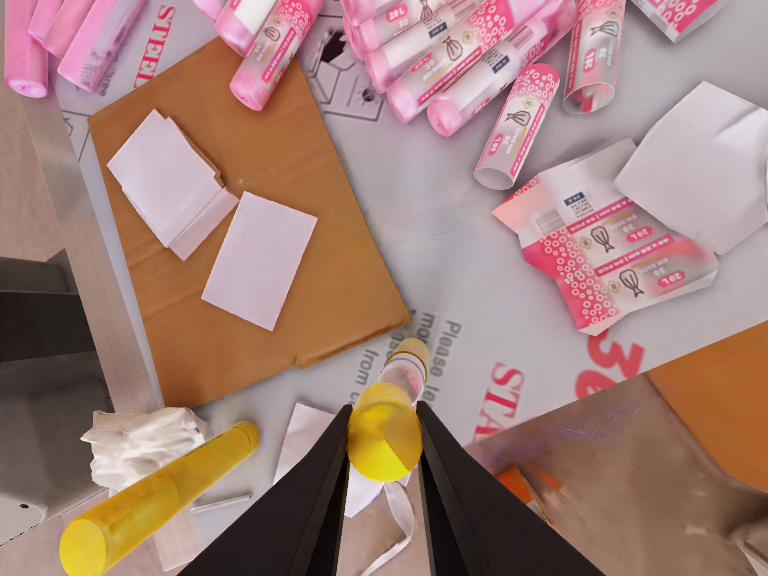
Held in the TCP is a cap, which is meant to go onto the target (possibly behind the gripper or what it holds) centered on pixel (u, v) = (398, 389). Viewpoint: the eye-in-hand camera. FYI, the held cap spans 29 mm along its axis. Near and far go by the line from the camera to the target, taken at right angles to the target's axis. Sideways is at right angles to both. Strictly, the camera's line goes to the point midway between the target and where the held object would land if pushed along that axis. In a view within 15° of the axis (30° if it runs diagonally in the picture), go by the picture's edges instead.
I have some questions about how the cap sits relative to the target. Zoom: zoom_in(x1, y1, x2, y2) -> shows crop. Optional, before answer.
zoom_in(300, 340, 430, 470)
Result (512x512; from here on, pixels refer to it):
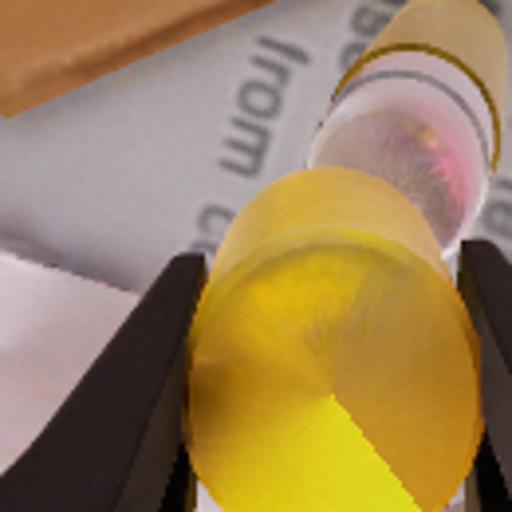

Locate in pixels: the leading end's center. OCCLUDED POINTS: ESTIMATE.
[328, 289]

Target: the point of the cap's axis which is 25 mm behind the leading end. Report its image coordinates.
[332, 376]

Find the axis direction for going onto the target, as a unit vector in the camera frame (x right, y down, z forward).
[0.18, 0.08, 0.98]

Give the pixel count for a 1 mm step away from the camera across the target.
8.8

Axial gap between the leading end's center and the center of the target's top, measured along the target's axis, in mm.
5 mm

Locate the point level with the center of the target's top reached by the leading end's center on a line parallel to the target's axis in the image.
[337, 272]

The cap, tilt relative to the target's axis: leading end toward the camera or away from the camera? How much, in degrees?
away, 9°

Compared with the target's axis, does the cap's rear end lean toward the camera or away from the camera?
toward

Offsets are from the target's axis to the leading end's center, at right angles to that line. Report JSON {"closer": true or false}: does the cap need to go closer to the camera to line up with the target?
{"closer": true}

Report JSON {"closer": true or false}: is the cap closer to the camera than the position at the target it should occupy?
{"closer": false}

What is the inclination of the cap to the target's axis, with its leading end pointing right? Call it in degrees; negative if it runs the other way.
-8

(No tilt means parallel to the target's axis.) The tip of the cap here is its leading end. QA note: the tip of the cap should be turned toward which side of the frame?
Right

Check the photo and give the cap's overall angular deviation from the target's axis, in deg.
12°
